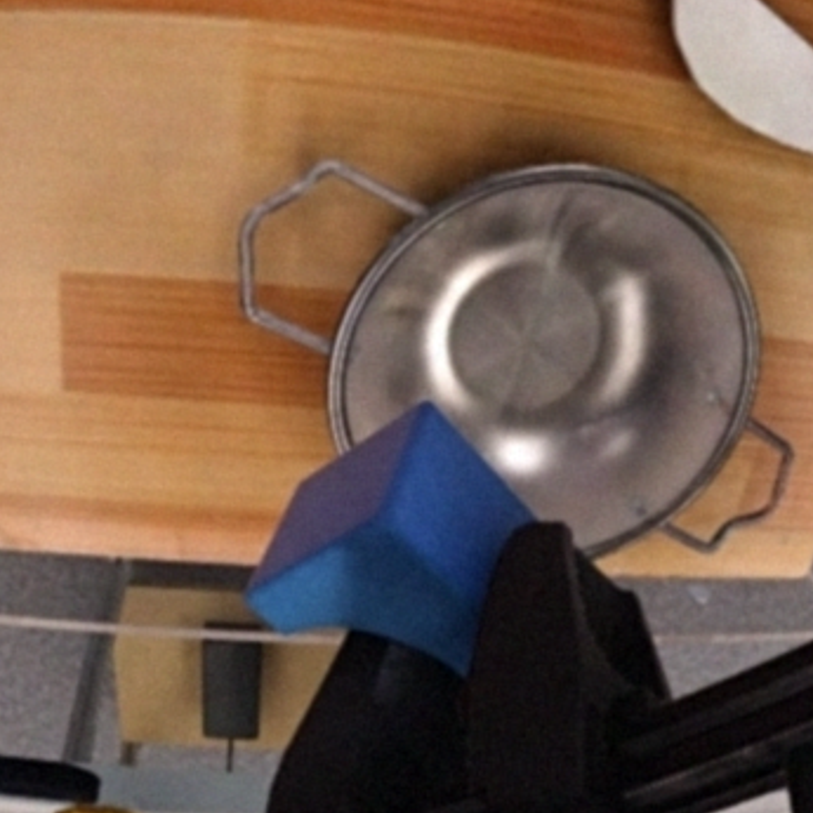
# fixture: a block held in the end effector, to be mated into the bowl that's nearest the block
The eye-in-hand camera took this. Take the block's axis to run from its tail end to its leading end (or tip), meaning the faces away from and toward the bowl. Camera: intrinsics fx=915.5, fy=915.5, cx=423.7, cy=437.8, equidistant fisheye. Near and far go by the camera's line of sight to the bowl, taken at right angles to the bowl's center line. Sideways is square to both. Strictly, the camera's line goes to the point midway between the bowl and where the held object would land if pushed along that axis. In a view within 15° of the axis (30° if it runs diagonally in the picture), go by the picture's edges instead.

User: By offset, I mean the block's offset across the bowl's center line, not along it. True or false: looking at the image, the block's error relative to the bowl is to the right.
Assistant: False

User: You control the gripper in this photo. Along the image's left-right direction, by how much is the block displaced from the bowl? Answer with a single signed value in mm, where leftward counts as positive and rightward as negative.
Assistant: +27.5 mm

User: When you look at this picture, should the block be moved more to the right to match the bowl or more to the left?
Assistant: right

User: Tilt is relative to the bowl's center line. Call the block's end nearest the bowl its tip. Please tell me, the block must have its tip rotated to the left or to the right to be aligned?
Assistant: To the left.

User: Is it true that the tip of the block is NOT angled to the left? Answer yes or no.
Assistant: yes

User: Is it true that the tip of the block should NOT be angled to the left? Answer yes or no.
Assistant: no
